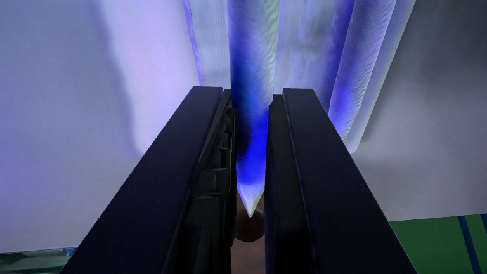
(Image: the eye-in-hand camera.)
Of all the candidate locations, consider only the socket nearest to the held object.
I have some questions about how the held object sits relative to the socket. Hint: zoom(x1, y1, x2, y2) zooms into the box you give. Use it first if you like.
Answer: zoom(160, 144, 290, 274)
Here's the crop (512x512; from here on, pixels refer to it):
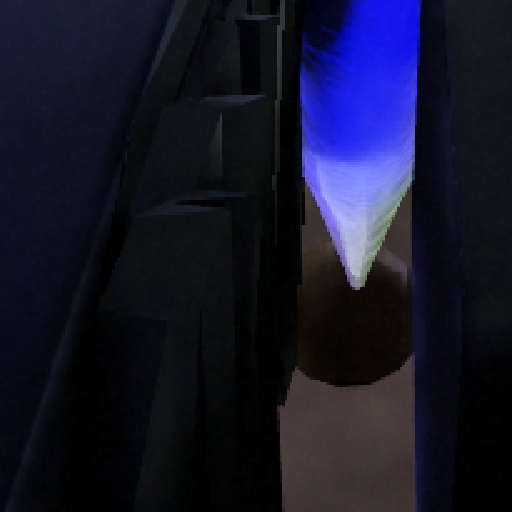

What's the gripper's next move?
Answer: It's lined up and straight, so slide it straight in.
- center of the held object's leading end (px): x=357, y=281
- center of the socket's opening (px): x=347, y=311
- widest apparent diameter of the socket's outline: 157 px
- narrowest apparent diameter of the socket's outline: 144 px
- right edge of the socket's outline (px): x=426, y=308
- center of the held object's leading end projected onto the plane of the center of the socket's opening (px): x=358, y=330
